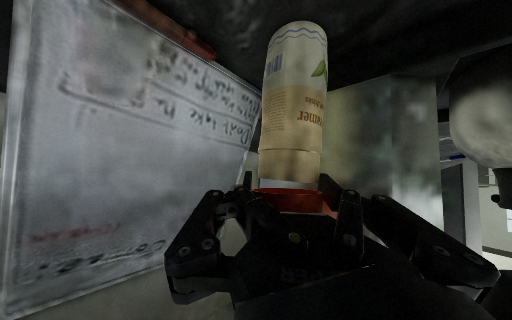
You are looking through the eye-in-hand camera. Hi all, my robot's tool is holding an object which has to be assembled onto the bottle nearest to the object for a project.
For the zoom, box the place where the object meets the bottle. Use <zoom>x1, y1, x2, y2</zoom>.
<zoom>210, 150, 350, 290</zoom>
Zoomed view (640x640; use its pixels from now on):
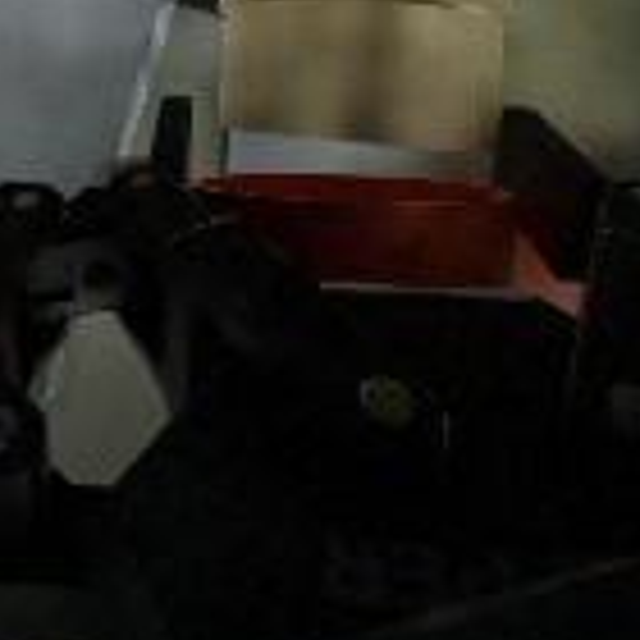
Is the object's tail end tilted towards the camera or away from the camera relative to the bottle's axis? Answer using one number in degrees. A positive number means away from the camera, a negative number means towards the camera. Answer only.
-1
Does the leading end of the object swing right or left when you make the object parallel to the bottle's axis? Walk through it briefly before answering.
Leading end at (344, 184)
20 mm back along its center line: (344, 272)
If it were straight, that would be at (339, 271)
The difference has a component of 5.5 px right
At about 4.42 px/mm, that's 5.5 / 4.42 = 1.2 mm
Its tail end leans asin(1.2 / 20) = 3° that way, so its leading end points left
Answer: Right
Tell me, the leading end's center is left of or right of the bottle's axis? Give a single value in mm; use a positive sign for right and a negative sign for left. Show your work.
Leading end at (344, 184), bottle at (349, 138)
Gap along the axis ≈ 10.6 mm
Pushed straight on, it lands at (347, 139)
Its miss has a component of 1.7 px left
Scale that way ≈ 4.16 px/mm
Offset = 1.7 / 4.16 = 0.4 mm
Answer: -0.4
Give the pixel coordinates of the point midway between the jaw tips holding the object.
(338, 124)
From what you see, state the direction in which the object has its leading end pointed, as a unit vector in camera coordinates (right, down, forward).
[0.02, -0.99, 0.11]
